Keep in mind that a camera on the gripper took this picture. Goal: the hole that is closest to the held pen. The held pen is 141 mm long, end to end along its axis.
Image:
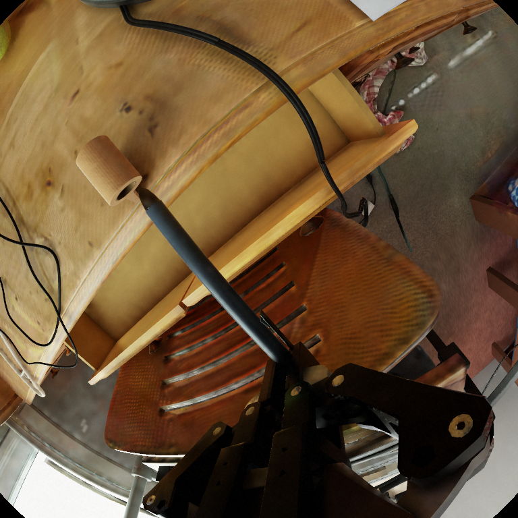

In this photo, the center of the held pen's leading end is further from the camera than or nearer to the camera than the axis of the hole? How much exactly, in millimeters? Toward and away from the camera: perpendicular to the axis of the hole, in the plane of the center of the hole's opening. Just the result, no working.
Further, 7.1 mm
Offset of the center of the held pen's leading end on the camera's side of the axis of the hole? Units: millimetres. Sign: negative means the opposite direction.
-7.1
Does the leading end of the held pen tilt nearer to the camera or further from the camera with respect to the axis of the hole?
Further
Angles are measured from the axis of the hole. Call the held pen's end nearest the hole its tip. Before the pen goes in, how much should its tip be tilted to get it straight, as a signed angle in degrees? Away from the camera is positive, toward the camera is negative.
-9°
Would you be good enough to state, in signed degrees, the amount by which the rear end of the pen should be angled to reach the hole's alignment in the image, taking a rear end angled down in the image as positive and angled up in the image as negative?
-5°
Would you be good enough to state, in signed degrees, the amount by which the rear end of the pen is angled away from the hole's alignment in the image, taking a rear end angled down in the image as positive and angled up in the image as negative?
+5°
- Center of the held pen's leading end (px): (140, 188)
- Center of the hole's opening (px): (126, 191)
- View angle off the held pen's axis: 67°
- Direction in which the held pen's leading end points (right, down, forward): [-0.63, -0.77, -0.14]
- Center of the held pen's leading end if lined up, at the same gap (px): (129, 194)
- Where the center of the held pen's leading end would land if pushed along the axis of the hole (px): (137, 185)
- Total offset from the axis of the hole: 9.4 mm
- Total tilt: 10°
